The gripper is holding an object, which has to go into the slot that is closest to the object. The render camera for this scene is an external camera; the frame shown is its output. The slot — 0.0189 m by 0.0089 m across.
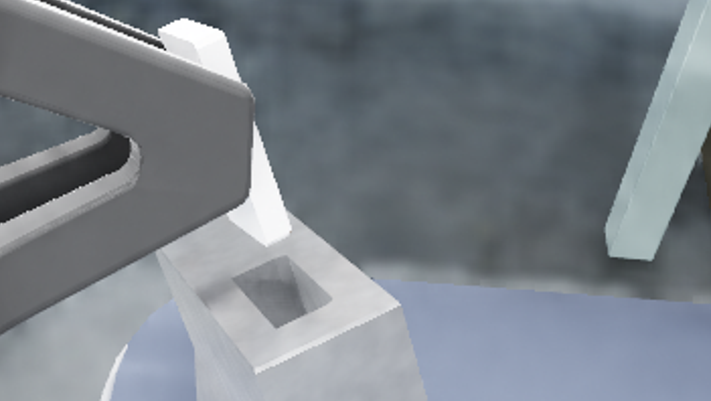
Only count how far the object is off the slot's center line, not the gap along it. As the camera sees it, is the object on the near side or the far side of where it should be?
the far side
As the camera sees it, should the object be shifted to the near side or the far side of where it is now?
the near side
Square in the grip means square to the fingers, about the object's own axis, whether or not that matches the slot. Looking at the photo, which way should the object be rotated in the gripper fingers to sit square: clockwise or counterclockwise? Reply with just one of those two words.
clockwise
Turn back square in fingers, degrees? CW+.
+5°
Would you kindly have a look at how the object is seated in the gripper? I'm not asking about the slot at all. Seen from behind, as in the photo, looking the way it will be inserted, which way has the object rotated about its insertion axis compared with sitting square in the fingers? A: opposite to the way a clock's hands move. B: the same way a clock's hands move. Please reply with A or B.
A
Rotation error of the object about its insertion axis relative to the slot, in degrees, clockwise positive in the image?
-4
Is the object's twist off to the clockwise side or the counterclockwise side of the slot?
counterclockwise
